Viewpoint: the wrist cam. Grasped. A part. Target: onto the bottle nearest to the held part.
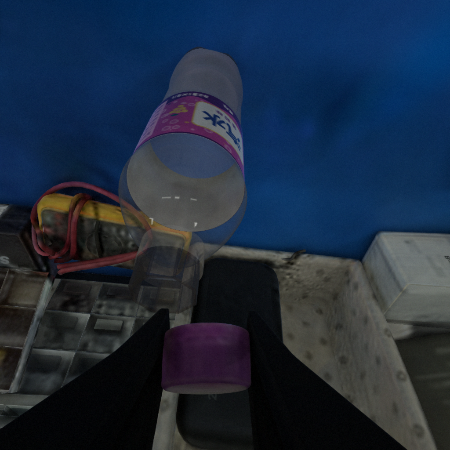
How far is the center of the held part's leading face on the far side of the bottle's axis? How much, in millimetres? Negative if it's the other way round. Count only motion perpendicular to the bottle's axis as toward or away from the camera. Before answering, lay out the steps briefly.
Leading end at (207, 335), bottle at (163, 295)
Gap along the axis ≈ 8.3 mm
Pushed straight on, it lands at (208, 314)
Its miss has a component of 13.6 px farther from the camera
Scale that way ≈ 1.49 px/mm
Offset = 13.6 / 1.49 = 9.1 mm
Answer: 9.1
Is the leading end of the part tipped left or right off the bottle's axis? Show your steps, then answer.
Leading end at (207, 335)
10 mm back along its center line: (206, 365)
If it were straight, that would be at (204, 364)
The difference has a component of 2.5 px right
At about 2.98 px/mm, that's 2.5 / 2.98 = 0.8 mm
Its back end leans asin(0.8 / 10) = 5° that way, so its leading end points left
Answer: Left
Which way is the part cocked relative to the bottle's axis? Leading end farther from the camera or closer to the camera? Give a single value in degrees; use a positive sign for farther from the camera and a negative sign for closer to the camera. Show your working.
Leading end at (207, 335)
10 mm back along its center line: (206, 365)
If it were straight, that would be at (204, 364)
The difference has a component of 2.4 px farther from the camera
At about 1.26 px/mm, that's 2.4 / 1.26 = 1.9 mm
Its back end leans asin(1.9 / 10) = 11° that way, so its leading end points closer to the camera
Answer: -11
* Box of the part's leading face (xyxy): [164, 322, 249, 346]
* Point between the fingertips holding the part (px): (208, 322)
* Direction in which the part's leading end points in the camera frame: [-0.02, -0.81, 0.58]
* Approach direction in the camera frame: [0.03, -0.68, 0.73]
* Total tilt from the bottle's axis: 12°
